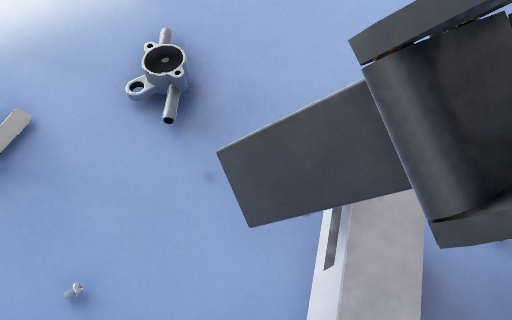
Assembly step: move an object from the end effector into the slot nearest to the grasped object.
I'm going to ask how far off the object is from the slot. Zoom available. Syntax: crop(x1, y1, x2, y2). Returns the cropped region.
crop(230, 130, 410, 310)
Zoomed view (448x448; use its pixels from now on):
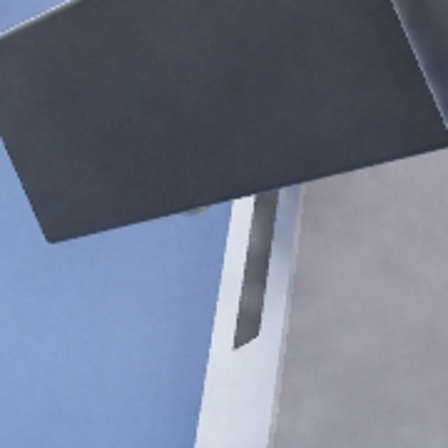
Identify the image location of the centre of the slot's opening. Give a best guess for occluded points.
(259, 244)
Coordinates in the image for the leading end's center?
(210, 206)
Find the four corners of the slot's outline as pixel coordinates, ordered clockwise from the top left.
(259, 162), (286, 142), (259, 335), (231, 352)
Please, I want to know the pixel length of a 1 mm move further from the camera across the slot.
3.4
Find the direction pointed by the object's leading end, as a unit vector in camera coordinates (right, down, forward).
[0.74, 0.67, 0.09]
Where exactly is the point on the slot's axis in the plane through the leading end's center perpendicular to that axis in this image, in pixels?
(200, 219)
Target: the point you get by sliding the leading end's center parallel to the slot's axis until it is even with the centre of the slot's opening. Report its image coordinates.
(269, 232)
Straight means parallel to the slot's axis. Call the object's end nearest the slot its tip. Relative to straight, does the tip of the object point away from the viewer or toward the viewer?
toward
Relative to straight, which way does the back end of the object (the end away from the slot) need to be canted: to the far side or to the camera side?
Camera side
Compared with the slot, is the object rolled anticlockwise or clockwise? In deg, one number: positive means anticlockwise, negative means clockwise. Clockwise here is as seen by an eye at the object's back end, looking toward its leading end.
1
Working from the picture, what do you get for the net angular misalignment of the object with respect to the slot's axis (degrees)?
20°
